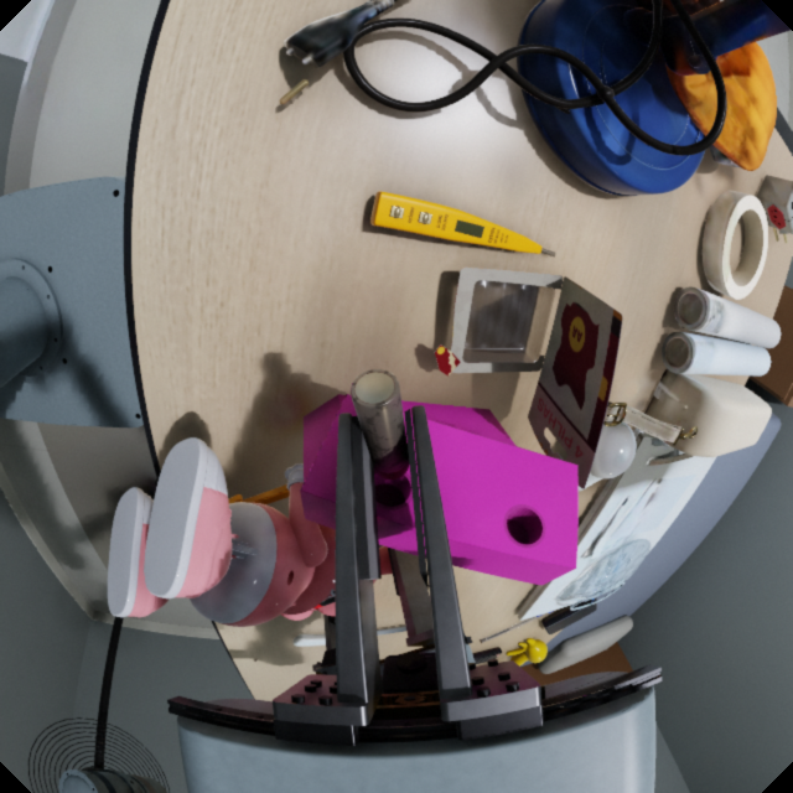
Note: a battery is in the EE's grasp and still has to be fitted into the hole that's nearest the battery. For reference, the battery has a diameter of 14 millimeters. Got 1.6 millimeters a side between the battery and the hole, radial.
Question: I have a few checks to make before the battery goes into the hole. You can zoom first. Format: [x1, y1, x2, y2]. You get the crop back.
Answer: [320, 360, 480, 520]
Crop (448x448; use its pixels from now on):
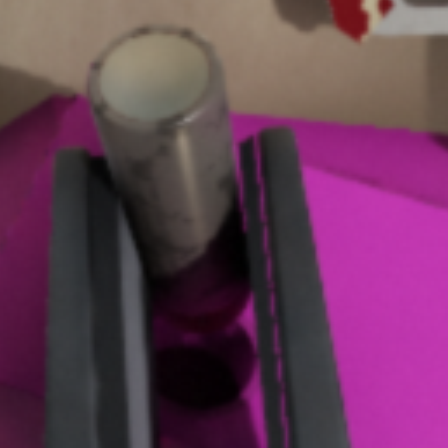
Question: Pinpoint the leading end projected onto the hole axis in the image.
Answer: (208, 322)
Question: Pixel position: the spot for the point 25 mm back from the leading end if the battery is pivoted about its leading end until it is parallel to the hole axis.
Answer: (231, 191)
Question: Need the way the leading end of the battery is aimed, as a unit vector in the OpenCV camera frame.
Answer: [0.09, 0.59, 0.80]
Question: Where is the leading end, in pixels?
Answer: (202, 293)
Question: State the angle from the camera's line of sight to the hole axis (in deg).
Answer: 27
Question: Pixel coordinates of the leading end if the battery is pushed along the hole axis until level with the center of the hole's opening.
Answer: (192, 327)
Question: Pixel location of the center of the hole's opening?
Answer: (198, 355)
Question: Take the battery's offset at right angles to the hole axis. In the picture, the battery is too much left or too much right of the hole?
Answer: Too much left
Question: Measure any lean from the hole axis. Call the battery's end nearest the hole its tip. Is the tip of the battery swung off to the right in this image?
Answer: Yes.
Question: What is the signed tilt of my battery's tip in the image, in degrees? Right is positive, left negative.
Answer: 12°
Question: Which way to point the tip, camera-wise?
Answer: Toward the camera.
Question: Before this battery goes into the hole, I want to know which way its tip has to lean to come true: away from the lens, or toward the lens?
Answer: Toward the lens
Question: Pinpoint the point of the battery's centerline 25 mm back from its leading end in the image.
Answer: (182, 203)
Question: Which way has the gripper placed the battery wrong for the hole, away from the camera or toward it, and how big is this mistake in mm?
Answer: Away from the camera, 4.3 mm.
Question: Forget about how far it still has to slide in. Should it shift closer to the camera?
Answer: Yes
